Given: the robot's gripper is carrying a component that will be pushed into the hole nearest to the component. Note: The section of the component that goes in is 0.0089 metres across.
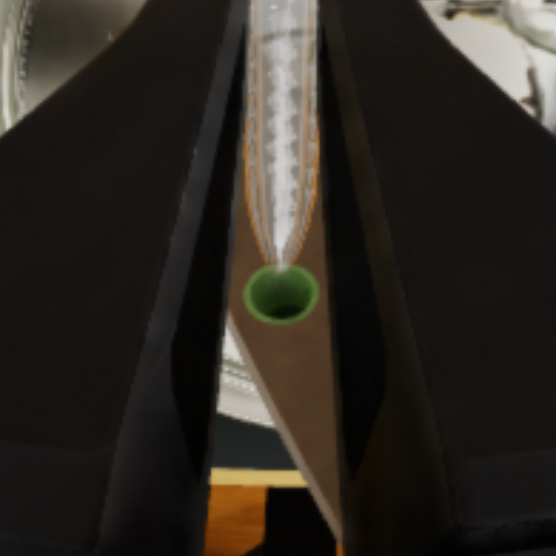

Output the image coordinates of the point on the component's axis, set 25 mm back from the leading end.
[281, 162]
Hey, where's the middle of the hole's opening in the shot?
[281, 293]
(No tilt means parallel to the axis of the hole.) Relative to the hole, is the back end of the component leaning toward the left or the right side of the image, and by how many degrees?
Toward the right side, 6 degrees
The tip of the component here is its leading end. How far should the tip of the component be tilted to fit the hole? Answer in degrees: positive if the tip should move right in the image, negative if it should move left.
+6°
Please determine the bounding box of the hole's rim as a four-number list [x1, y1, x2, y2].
[249, 268, 312, 319]
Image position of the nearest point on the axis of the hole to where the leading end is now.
[269, 238]
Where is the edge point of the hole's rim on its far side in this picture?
[276, 268]
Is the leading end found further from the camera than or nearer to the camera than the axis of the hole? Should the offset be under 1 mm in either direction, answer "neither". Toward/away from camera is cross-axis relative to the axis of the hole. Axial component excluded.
nearer
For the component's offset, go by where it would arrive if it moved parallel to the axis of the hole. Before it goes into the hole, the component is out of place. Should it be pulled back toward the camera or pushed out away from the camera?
Pushed out
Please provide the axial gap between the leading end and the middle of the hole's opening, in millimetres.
21.5
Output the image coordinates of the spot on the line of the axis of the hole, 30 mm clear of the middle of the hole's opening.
[264, 213]
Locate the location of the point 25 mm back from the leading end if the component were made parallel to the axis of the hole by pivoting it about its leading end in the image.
[263, 184]
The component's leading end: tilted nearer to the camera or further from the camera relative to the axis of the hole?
nearer
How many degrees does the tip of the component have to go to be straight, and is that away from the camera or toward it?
8°, away from the camera
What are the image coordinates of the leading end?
[279, 264]
